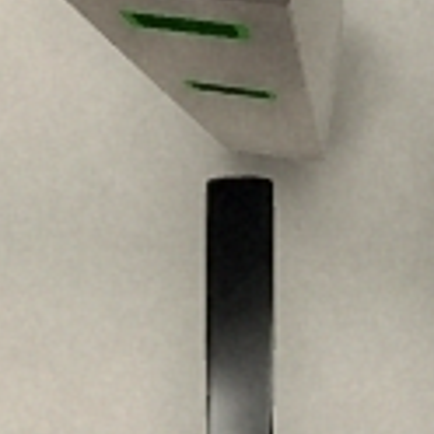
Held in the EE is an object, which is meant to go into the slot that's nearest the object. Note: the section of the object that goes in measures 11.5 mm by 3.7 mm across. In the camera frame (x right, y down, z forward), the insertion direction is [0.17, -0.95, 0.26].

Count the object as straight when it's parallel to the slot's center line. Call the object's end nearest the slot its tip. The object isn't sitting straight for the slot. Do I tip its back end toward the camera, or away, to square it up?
Toward
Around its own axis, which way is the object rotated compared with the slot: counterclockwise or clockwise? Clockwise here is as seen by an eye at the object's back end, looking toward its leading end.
clockwise
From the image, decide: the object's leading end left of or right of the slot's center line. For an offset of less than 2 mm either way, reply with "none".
right
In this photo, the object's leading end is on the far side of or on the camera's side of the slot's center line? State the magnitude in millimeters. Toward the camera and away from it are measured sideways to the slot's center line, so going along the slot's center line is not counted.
Can't tell exactly from this view: probably between 8 mm to the camera's side and 4 mm to the far side. I'd look again from closer, or from another side.
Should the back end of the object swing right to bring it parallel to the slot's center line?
no
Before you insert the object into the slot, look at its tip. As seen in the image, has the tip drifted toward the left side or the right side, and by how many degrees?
The left side, 10 degrees
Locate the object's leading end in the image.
(239,177)
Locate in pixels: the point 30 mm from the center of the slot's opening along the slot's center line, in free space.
(197,272)
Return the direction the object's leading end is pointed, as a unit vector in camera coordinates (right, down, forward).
[0.01, -1.00, 0.06]
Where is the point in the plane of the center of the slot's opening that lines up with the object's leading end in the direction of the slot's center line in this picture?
(253,97)
